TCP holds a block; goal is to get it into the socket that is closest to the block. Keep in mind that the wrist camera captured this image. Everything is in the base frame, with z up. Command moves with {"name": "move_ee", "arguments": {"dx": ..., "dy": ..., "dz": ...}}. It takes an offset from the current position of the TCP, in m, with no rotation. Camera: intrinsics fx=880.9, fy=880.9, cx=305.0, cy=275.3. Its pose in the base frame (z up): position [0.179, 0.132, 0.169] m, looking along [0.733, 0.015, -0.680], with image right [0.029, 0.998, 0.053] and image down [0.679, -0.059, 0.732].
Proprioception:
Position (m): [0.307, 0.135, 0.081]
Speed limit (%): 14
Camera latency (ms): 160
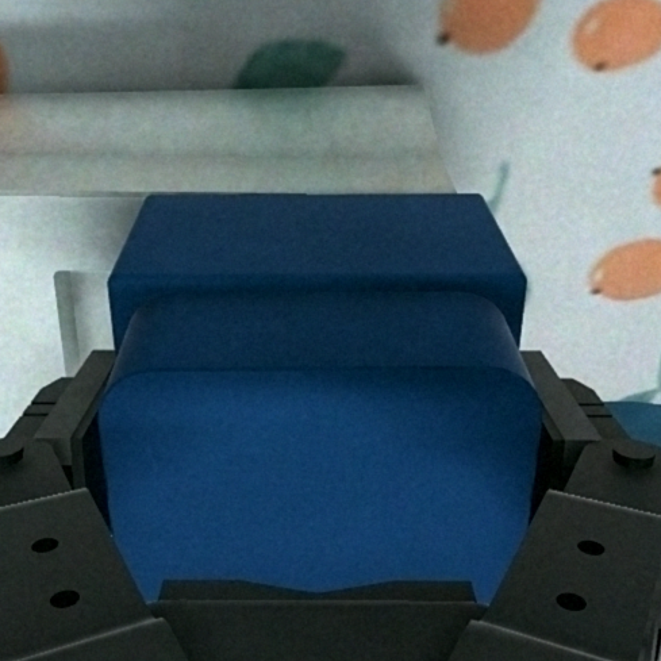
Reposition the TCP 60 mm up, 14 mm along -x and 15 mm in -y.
{"name": "move_ee", "arguments": {"dx": -0.014, "dy": -0.015, "dz": 0.060}}
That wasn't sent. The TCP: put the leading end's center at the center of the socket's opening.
{"name": "move_ee", "arguments": {"dx": 0.016, "dy": -0.020, "dz": 0.004}}
